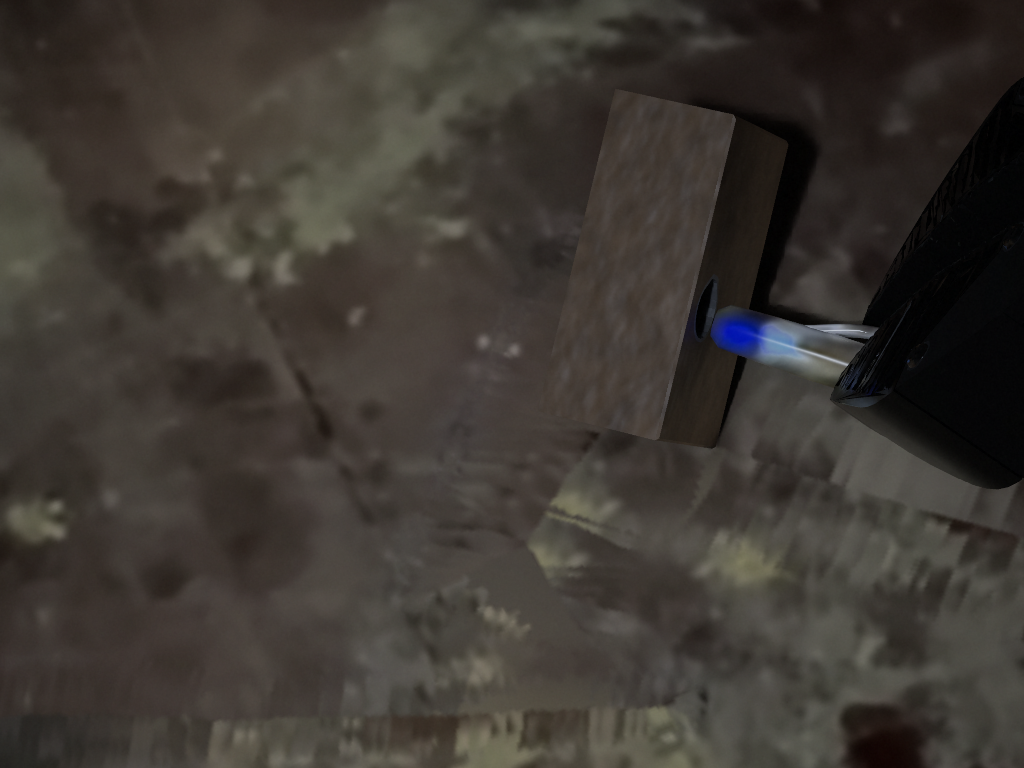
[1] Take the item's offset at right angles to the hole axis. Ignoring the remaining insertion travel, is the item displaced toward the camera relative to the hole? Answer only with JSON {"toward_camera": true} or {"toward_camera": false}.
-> {"toward_camera": false}
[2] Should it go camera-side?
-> Yes.
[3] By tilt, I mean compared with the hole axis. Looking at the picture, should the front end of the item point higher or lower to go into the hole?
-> lower
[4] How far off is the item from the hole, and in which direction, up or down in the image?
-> 1.7 mm down
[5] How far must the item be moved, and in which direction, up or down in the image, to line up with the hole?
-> 1.7 mm up
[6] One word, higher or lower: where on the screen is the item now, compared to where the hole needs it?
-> lower
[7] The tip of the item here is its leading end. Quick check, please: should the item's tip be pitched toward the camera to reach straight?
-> No
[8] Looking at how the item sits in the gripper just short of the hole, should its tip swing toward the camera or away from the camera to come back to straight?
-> Its tip should swing 8° away from the camera.
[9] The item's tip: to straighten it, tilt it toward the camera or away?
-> Away, by 8°.
